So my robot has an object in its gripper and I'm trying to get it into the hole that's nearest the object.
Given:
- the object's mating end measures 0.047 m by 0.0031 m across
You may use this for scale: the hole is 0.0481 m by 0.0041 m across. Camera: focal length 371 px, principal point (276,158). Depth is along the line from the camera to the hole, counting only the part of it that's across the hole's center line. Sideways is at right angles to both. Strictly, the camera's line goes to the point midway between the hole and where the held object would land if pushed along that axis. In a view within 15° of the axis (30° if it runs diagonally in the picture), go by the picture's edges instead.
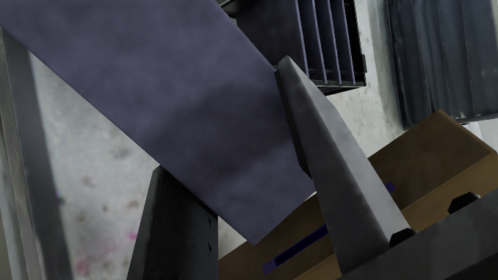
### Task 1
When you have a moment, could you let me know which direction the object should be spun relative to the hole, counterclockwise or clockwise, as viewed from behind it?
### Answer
Clockwise
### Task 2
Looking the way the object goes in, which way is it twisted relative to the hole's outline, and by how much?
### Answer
Counterclockwise, 8°
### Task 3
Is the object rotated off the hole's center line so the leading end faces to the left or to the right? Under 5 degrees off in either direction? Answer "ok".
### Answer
ok
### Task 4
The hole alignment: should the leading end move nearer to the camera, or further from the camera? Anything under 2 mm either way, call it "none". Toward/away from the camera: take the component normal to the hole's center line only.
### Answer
none
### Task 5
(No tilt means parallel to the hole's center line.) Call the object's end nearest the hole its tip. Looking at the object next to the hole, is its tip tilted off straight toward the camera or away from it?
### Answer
Its tip is tilted off toward the camera.
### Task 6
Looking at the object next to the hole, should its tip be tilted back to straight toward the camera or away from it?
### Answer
Its tip should be tilted back away from the camera.
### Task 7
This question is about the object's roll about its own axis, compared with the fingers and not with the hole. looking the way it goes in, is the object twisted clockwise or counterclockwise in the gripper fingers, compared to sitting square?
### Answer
counterclockwise
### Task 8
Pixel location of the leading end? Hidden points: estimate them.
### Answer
(301,202)
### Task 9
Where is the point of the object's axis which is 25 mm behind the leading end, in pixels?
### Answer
(254,154)
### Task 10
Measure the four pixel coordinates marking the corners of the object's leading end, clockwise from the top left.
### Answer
(253,243), (349,157), (352,159), (254,247)
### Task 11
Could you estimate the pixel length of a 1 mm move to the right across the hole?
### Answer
2.7
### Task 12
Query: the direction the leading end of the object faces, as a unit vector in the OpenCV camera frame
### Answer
[0.66, 0.67, 0.34]
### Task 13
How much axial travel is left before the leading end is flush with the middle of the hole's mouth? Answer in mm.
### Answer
17.0 mm
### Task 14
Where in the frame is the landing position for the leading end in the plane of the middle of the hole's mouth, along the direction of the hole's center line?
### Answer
(326,227)
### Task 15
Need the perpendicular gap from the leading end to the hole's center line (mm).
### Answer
0.9
